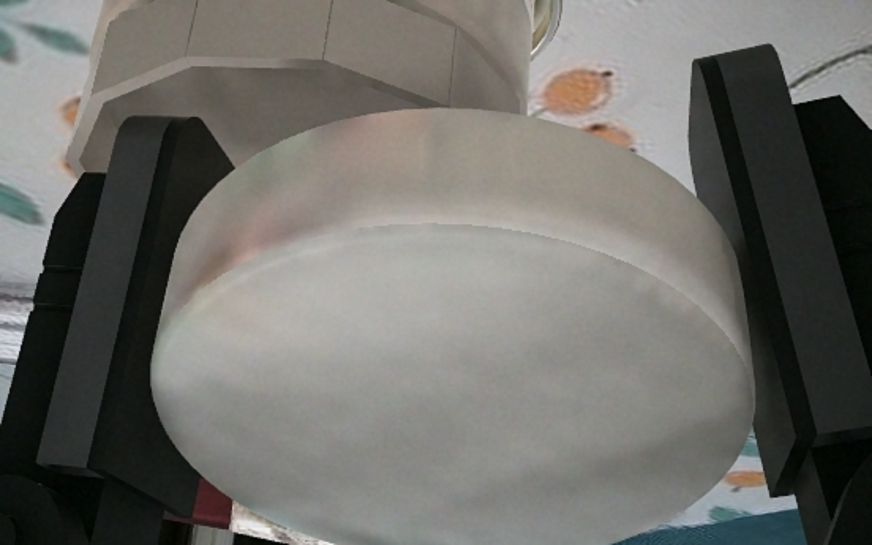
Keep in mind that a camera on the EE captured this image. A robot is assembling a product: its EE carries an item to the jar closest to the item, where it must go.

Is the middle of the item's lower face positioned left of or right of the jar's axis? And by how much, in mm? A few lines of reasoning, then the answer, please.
Leading end at [450, 320], jar at [293, 199]
Gap along the axis ≈ 14.9 mm
Pushed straight on, it lands at [461, 191]
Its miss has a component of 166.1 px right
Scale that way ≈ 9.45 px/mm
Offset = 166.1 / 9.45 = 17.6 mm
=> Right, 17.6 mm
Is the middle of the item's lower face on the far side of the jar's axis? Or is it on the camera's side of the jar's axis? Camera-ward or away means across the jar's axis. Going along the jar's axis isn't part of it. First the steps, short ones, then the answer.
Leading end at [450, 320], jar at [293, 199]
Gap along the axis ≈ 14.9 mm
Pushed straight on, it lands at [461, 191]
Its miss has a component of 28.7 px towards the camera
Scale that way ≈ 4.99 px/mm
Offset = 28.7 / 4.99 = 5.8 mm
=> Camera's side
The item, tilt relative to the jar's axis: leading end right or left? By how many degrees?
0°
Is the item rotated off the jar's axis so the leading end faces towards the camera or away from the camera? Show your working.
If it were straight, the item would be seen about 64° from end-on
It's seen about 52° from end-on
Its back end leans 64 - 52 = 12° towards the camera, so its leading end points away from the camera
=> Away
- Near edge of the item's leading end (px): [497, 108]
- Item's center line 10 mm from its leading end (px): [446, 404]
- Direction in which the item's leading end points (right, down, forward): [0.09, -0.78, 0.62]
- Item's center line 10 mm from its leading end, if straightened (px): [442, 415]
